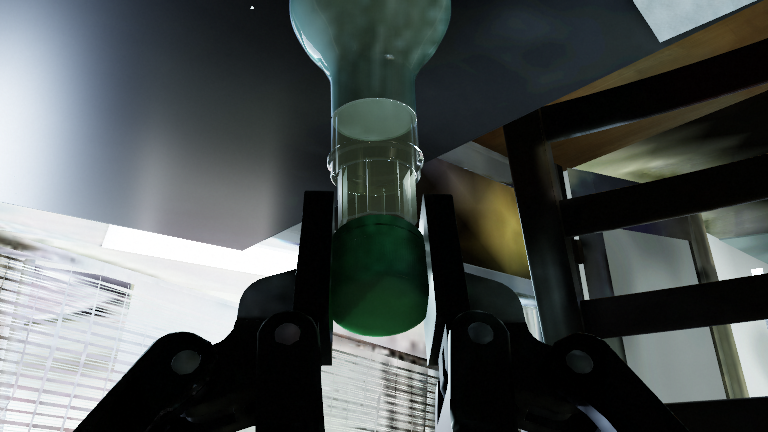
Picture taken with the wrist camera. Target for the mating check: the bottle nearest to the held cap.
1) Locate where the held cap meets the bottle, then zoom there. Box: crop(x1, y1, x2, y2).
crop(270, 160, 470, 360)
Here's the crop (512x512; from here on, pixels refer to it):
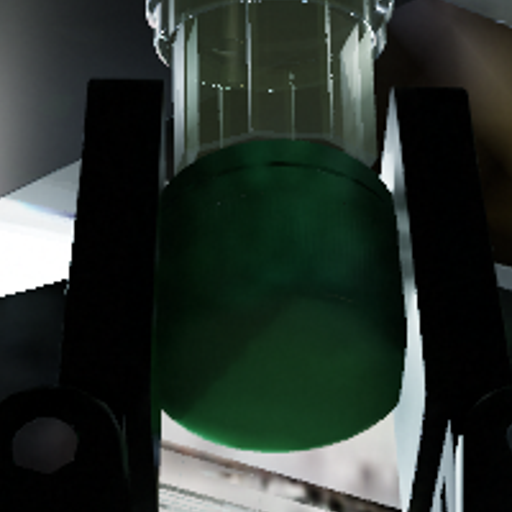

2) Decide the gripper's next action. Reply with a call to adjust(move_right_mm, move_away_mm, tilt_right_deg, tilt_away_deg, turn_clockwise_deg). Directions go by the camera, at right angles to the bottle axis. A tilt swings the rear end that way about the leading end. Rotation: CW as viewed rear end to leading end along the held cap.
adjust(0.2, -0.6, 0, 26, 0)
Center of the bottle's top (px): [274, 167]
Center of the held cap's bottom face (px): [275, 230]
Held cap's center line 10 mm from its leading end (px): [277, 306]
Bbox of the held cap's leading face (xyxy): [149, 138, 400, 313]
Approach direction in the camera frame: [-0.03, -0.93, 0.36]
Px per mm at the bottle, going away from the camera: 3.4
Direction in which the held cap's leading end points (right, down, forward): [-0.03, -0.68, 0.73]
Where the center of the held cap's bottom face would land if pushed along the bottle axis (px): [273, 170]
